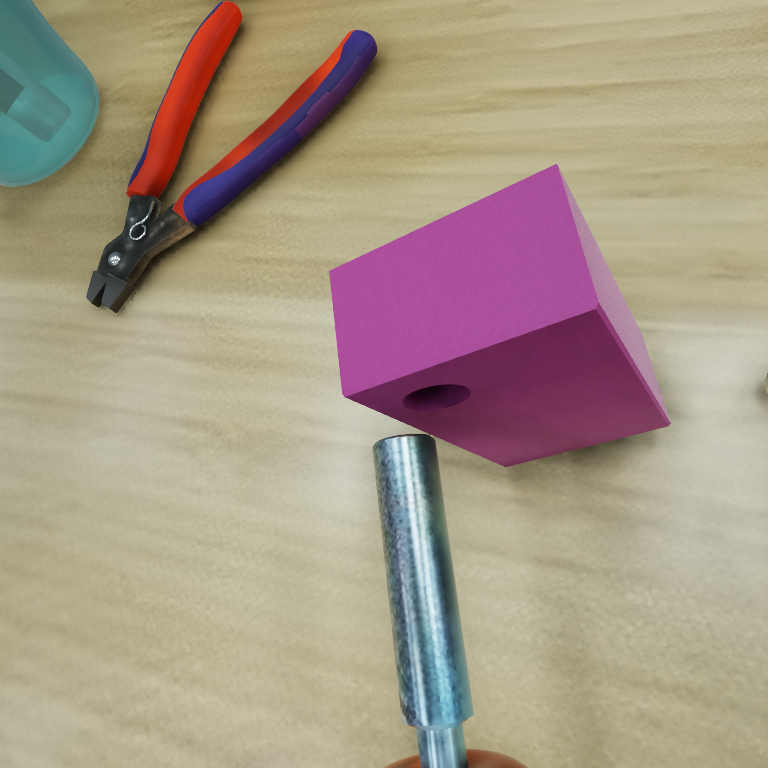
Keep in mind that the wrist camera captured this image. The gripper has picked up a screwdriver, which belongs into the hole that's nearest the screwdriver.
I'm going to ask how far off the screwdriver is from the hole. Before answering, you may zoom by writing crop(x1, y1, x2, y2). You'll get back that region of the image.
crop(220, 330, 600, 710)
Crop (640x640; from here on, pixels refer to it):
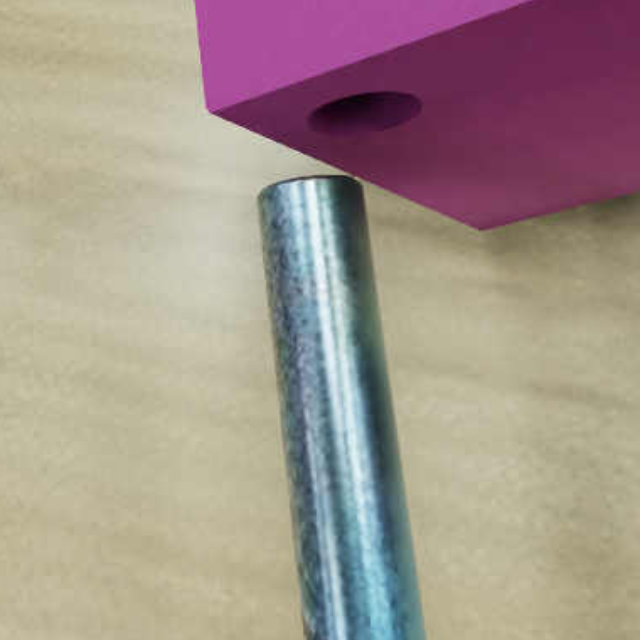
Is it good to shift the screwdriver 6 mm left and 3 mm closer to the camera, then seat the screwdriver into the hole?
Not yet. That move goes the wrong way. Swing the screwdriver's back end 4° closer to the camera, pivoting on its leading end. Move the screwdriver 6 mm right and 3 mm closer to the camera. Then slide it straight in.
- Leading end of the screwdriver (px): (308, 187)
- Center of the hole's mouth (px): (364, 114)
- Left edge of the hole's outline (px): (306, 123)
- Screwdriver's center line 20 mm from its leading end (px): (335, 402)
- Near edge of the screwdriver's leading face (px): (305, 175)
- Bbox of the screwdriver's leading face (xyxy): [255, 173, 361, 199]
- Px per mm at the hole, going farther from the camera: 3.6
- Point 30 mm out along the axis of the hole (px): (420, 446)
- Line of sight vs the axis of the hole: 70°
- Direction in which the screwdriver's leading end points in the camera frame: [-0.11, -0.94, 0.31]
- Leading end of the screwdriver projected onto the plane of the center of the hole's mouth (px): (301, 136)
